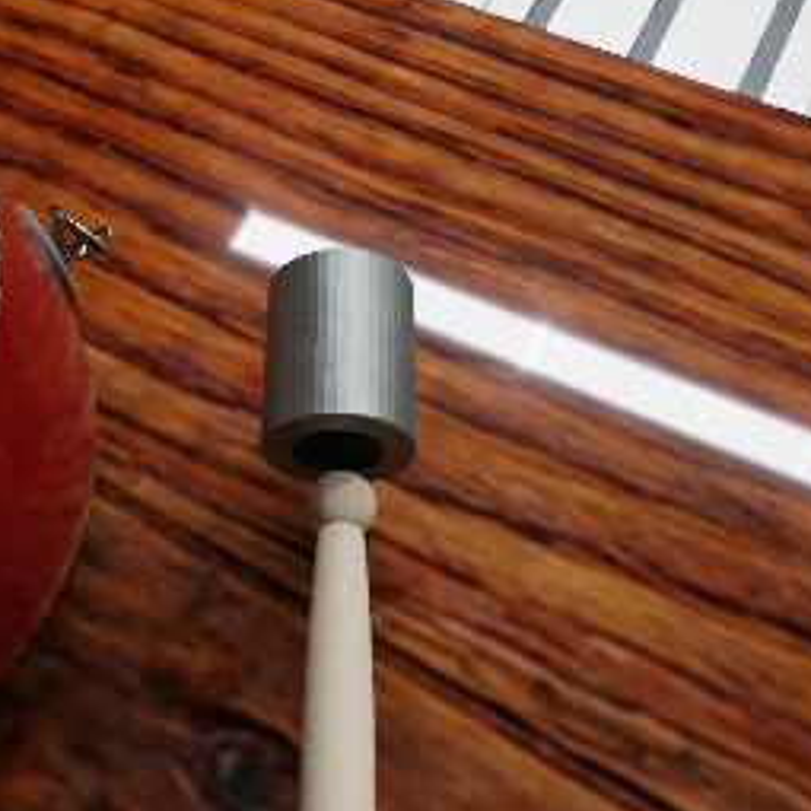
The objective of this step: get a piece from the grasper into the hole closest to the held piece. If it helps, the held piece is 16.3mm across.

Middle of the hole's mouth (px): (338, 452)
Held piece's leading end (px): (341, 475)
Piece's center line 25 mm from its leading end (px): (340, 573)
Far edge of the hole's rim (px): (337, 473)
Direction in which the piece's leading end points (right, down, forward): [0.04, -0.88, 0.47]
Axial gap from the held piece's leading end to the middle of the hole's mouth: 2.5 mm
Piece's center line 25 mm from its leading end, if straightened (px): (339, 576)
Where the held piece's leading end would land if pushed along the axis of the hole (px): (341, 466)
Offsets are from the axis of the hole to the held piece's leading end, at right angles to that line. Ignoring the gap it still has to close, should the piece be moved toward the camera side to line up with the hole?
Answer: Yes
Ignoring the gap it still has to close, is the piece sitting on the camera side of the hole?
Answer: No
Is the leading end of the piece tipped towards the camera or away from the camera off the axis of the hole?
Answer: Away
